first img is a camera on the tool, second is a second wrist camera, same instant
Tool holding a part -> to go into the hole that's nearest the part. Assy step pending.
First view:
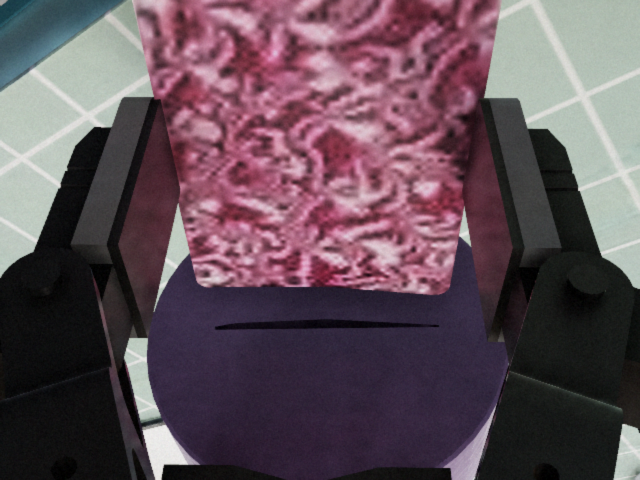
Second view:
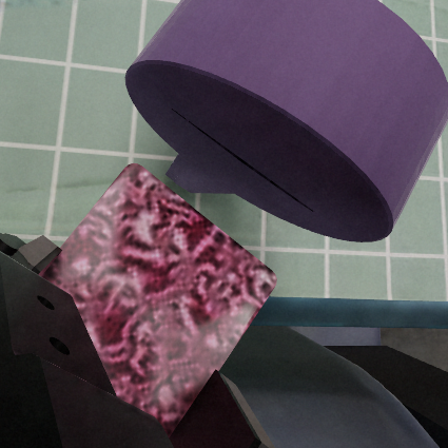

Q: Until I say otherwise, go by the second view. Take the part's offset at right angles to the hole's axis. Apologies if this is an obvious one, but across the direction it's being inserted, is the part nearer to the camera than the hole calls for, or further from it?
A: nearer

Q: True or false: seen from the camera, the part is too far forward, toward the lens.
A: True

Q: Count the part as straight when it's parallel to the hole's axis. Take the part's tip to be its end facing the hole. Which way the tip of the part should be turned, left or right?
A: It should be turned to the left.

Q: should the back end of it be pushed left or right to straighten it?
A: right

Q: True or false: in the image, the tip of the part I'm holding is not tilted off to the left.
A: True

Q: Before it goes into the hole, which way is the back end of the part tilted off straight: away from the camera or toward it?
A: The back end is tilted 3° away from the camera.

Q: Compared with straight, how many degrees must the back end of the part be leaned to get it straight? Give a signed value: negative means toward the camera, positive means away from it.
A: -3°
